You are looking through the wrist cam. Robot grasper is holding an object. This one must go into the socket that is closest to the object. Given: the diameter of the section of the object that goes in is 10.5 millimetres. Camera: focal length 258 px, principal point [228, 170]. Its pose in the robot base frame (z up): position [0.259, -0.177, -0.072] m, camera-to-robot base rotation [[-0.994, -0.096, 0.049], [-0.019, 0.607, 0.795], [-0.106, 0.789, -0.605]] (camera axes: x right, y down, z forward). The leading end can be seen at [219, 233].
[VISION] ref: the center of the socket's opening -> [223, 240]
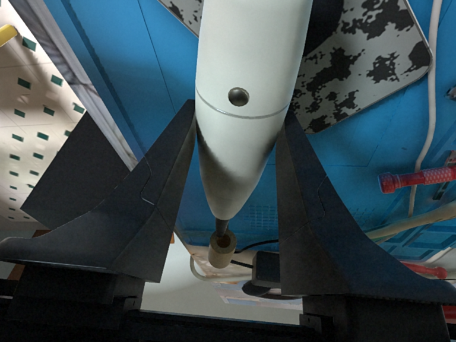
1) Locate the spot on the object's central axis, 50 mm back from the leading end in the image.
[225, 200]
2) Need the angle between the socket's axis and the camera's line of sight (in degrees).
22°
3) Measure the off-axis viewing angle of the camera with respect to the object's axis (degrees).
24°
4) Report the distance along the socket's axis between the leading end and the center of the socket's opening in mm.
4 mm
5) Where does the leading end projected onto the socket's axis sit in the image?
[224, 238]
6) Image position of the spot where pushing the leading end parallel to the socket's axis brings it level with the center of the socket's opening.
[219, 235]
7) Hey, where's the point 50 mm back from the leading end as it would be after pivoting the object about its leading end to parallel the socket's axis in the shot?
[226, 201]
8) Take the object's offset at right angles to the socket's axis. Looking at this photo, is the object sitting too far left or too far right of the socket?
It's sitting too far left.
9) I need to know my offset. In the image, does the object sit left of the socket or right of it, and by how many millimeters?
Left of it, 4 mm
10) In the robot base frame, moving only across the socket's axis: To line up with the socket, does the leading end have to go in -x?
yes
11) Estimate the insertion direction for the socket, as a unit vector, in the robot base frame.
[0.09, 1.00, 0.00]
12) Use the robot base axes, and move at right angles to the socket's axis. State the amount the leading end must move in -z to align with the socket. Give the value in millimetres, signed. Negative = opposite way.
-4
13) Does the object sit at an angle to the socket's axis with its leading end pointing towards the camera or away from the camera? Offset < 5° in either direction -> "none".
none
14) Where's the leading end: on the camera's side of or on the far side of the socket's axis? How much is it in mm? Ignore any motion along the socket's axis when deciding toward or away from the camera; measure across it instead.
far side, 3 mm
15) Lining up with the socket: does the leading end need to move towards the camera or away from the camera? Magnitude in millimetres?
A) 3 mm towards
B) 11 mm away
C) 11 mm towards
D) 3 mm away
A
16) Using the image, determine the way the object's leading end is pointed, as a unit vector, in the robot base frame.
[0.07, 1.00, 0.00]
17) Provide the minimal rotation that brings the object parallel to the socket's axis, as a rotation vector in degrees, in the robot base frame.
[0, 0, -1]
